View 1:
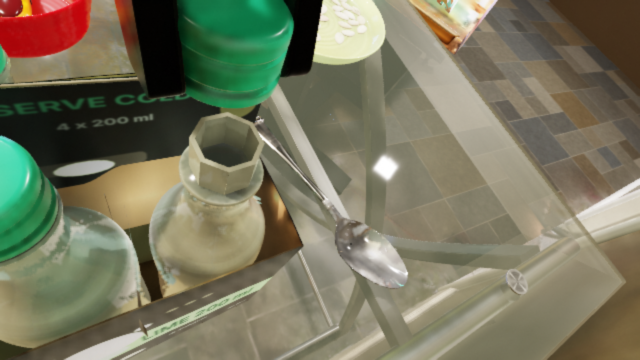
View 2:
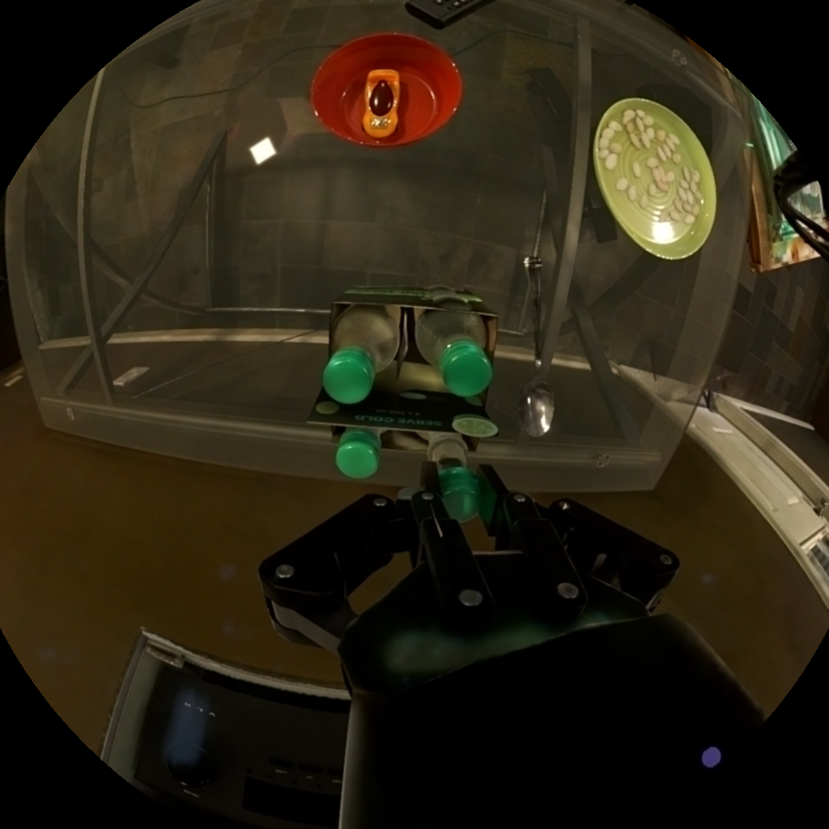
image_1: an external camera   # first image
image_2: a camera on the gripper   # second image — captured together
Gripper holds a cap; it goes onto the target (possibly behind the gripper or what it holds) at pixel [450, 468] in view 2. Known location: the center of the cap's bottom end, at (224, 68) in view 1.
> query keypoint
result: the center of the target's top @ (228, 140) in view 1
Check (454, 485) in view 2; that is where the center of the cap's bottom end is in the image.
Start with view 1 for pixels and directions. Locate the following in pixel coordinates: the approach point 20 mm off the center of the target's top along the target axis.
(237, 90)
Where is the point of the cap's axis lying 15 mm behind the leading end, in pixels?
(230, 9)
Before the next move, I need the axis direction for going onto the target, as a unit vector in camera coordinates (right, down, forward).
[-0.33, 0.49, 0.81]
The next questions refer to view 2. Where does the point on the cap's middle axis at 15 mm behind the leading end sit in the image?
(457, 504)
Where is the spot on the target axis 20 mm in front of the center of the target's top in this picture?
(454, 491)
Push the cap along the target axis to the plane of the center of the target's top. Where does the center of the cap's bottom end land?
(449, 460)
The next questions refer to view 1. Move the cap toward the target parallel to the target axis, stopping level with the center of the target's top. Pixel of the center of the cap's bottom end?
(216, 124)
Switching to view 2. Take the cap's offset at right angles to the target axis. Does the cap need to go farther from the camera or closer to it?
Farther from the camera, by 6 mm.
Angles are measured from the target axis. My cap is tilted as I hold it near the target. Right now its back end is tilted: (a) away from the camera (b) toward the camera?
b
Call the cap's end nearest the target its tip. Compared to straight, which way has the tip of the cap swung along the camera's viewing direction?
Away from the camera
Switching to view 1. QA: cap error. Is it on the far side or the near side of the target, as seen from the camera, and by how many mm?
Far side, 5 mm
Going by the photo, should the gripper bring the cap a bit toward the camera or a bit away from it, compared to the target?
A bit toward the camera, 5 mm.
